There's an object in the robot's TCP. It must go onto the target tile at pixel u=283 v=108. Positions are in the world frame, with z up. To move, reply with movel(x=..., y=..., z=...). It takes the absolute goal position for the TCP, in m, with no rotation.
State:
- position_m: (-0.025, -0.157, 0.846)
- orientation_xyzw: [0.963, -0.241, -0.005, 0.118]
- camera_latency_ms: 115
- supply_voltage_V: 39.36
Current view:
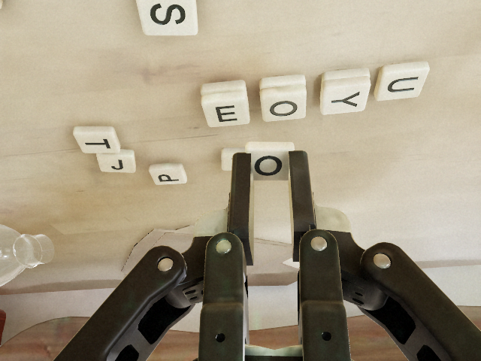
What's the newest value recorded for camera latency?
115 ms

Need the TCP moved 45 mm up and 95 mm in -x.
movel(x=-0.120, y=-0.157, z=0.891)

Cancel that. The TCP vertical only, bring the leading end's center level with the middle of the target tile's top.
movel(x=-0.025, y=-0.157, z=0.823)
